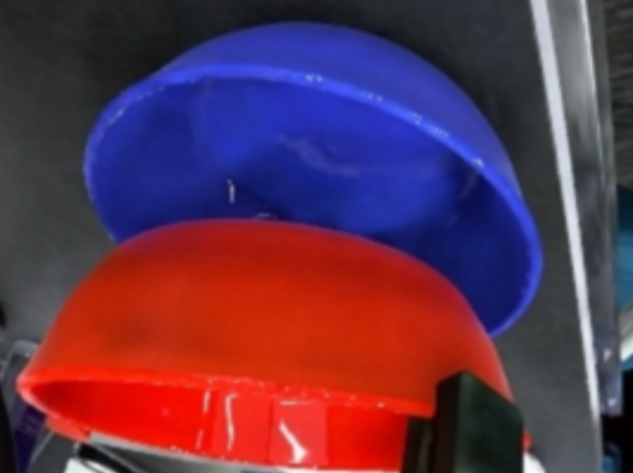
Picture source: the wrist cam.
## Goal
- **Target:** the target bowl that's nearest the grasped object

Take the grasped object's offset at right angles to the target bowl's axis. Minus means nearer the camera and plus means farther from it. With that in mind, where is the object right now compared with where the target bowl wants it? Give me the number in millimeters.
+6.4 mm
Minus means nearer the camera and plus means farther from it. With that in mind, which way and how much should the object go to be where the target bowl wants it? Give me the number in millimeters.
-6.4 mm
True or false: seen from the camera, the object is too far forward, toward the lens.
False
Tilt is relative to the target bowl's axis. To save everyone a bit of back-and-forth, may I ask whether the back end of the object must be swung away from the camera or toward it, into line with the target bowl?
Toward
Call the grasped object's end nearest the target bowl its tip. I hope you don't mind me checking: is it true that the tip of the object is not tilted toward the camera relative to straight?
No
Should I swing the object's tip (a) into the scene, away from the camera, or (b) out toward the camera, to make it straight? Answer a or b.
a
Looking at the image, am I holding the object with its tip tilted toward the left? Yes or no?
Yes
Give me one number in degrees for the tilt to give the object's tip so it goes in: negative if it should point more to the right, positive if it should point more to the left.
-10°
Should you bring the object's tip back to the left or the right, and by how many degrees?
The right, 10°
